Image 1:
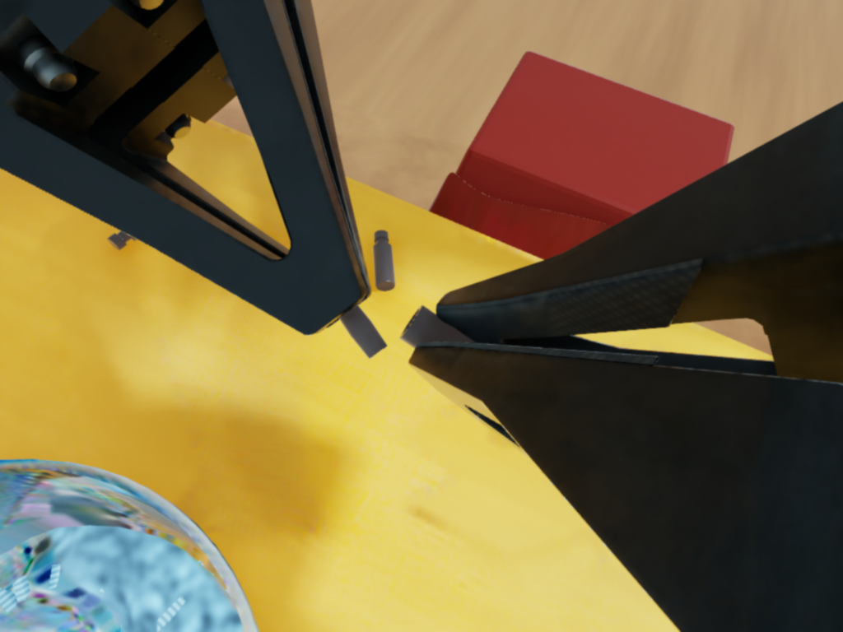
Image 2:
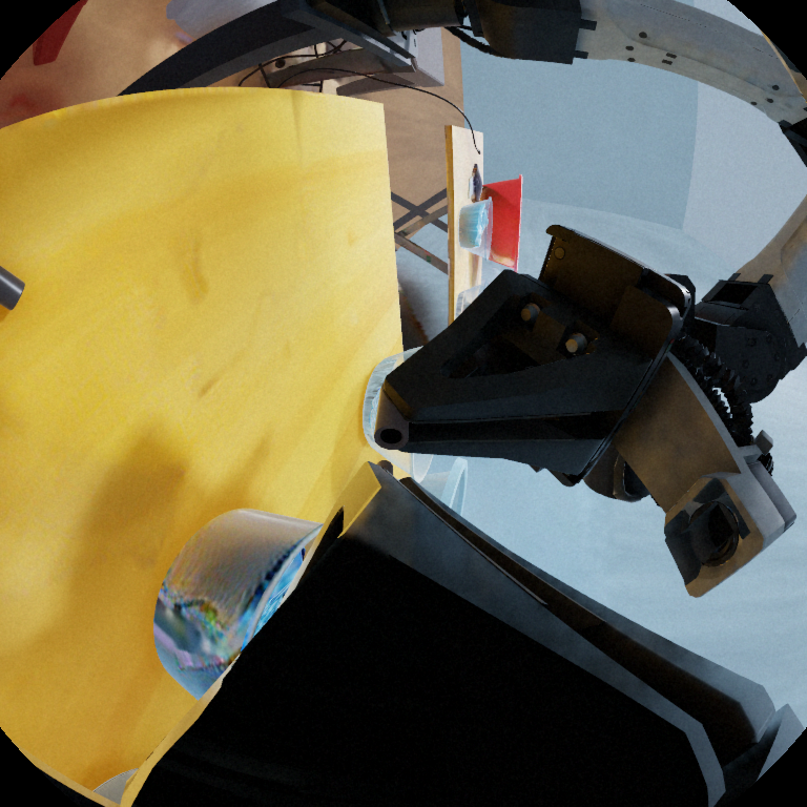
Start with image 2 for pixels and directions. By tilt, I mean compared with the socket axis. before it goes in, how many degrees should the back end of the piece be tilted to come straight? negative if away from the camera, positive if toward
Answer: -20.5°
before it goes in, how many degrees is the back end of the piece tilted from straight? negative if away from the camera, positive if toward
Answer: +20.5°
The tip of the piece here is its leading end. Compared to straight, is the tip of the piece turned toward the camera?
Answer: No
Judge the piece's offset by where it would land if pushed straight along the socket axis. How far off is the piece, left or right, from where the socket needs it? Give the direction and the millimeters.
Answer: 0.9 mm left
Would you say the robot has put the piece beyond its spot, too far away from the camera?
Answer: Yes
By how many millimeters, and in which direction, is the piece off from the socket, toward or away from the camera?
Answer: 9.0 mm away from the camera
